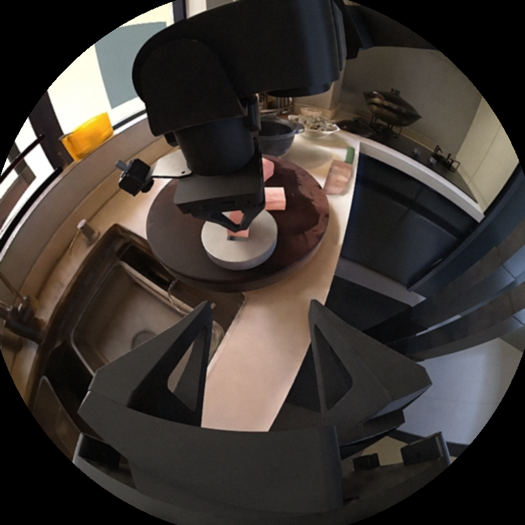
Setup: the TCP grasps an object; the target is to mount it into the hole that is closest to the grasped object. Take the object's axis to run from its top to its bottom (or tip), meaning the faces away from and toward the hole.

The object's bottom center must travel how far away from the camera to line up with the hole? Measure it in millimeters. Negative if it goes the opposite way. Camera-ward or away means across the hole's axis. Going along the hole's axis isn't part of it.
-1
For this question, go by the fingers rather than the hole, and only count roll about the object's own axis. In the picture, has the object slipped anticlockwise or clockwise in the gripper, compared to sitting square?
clockwise
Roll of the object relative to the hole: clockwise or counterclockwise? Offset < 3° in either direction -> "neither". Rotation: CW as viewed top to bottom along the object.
neither
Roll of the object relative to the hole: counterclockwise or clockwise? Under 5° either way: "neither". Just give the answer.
neither
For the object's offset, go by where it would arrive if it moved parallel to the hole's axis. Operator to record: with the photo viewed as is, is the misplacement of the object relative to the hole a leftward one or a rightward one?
Rightward
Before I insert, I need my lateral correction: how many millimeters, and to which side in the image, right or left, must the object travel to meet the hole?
2 mm, left
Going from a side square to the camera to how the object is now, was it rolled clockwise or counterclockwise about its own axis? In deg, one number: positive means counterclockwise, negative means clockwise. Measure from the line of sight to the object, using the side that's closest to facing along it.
-10
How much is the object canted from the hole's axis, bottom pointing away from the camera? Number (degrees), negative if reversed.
10
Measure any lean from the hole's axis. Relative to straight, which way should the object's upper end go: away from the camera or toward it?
Its upper end should go away from the camera.
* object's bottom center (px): (240, 224)
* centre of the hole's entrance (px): (238, 228)
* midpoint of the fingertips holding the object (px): (240, 220)
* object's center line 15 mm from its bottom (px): (239, 217)
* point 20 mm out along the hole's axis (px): (237, 218)
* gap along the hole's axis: 8 mm
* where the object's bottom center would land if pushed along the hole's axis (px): (240, 228)
